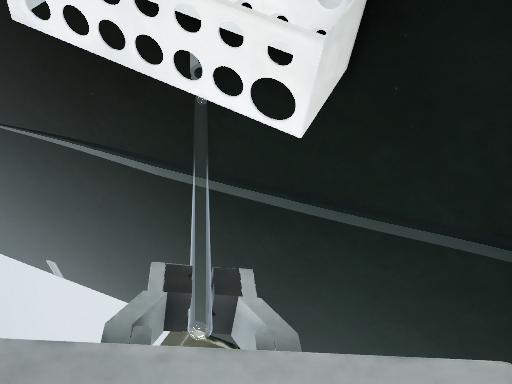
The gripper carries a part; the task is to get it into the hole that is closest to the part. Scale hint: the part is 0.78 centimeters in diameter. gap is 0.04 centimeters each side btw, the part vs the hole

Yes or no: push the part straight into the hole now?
Yes. It's lined up and straight, so guide it straight in.
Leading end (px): (200, 98)
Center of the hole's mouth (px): (200, 73)
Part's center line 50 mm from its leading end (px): (200, 131)
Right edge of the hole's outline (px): (205, 72)
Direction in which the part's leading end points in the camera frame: [-0.09, -0.53, 0.84]
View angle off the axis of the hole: 18°
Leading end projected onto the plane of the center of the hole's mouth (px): (199, 72)
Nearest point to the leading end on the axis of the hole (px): (201, 98)
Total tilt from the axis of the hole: 2°
